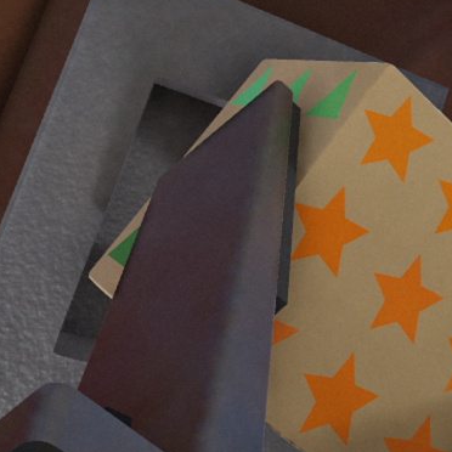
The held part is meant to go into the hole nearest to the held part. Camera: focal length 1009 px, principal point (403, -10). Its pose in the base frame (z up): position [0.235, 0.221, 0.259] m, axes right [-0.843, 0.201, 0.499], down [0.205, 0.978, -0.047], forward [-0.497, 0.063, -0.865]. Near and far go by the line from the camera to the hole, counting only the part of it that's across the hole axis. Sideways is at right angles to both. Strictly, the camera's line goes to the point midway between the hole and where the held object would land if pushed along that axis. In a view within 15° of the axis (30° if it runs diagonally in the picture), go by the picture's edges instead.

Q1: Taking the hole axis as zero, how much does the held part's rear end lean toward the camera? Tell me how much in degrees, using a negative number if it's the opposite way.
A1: 0

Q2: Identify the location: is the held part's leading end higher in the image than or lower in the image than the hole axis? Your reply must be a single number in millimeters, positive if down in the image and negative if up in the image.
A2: -5

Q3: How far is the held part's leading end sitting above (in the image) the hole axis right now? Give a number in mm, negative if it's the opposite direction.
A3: 5

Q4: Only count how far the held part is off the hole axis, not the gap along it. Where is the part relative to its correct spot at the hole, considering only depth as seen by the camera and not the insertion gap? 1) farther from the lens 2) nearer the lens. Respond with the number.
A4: 1

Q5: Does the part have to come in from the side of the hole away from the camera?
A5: Yes

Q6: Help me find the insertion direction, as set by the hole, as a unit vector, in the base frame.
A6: [0.00, 0.00, -1.00]

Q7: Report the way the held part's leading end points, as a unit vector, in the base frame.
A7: [-0.01, 0.00, -1.00]

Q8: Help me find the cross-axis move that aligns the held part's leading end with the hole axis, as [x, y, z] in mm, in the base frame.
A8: [4.8, 2.0, 0.0]

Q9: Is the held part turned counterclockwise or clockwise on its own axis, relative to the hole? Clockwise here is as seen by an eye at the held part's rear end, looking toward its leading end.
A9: Clockwise
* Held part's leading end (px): (274, 242)
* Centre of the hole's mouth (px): (232, 247)
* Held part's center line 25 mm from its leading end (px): (326, 264)
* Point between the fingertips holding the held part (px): (349, 248)
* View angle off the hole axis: 23°
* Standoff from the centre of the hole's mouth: 14 mm
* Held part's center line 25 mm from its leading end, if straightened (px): (326, 264)
